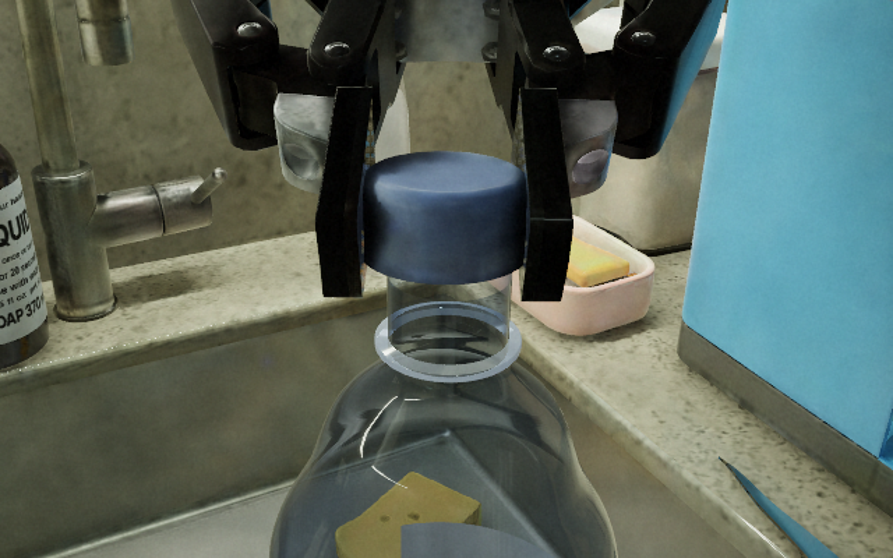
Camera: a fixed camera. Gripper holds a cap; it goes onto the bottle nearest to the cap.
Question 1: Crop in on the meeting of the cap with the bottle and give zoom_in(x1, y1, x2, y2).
zoom_in(300, 70, 700, 470)
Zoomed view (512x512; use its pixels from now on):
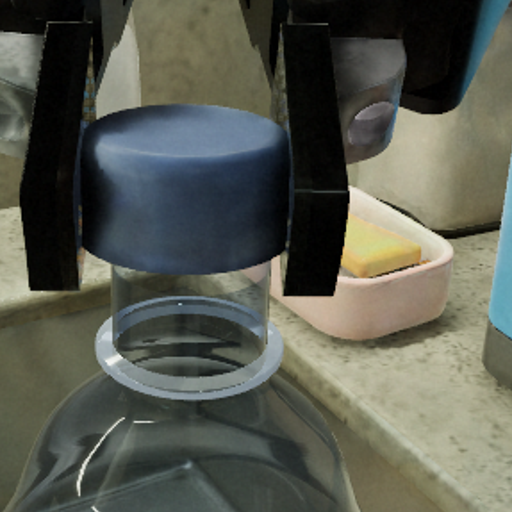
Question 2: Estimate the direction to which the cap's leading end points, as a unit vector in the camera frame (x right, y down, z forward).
[-0.02, 0.92, 0.39]
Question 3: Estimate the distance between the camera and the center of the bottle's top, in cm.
18.9 cm
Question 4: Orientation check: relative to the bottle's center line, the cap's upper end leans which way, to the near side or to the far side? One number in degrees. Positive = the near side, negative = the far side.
-4
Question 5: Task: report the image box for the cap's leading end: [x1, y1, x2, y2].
[75, 196, 291, 276]
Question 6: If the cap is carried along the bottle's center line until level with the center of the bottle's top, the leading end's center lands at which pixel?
(181, 346)
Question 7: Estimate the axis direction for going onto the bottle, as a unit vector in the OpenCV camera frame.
[-0.02, 0.89, 0.45]
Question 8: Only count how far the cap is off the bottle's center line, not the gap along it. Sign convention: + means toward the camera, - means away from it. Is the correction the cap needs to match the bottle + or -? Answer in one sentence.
The correction is -.
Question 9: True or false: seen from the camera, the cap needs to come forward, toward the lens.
False
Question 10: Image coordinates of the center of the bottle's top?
(189, 336)
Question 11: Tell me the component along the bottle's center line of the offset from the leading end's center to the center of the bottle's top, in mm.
19.3 mm
